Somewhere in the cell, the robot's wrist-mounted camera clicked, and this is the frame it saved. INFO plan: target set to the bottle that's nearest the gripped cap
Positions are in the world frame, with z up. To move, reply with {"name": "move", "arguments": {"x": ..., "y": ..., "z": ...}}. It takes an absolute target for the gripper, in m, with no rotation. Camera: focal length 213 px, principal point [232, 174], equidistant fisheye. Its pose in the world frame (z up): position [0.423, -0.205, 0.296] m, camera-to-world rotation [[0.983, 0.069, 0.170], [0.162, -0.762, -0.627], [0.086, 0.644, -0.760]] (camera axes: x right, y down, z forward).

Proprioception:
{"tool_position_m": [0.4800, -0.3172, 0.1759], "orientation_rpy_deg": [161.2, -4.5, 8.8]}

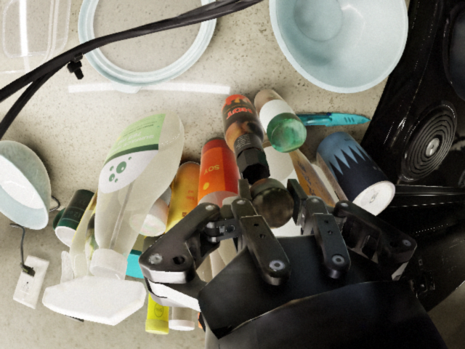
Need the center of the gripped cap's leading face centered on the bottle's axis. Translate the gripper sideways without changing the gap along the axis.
{"name": "move", "arguments": {"x": 0.4733, "y": -0.3141, "z": 0.1759}}

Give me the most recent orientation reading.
[161.2, -4.5, 8.8]
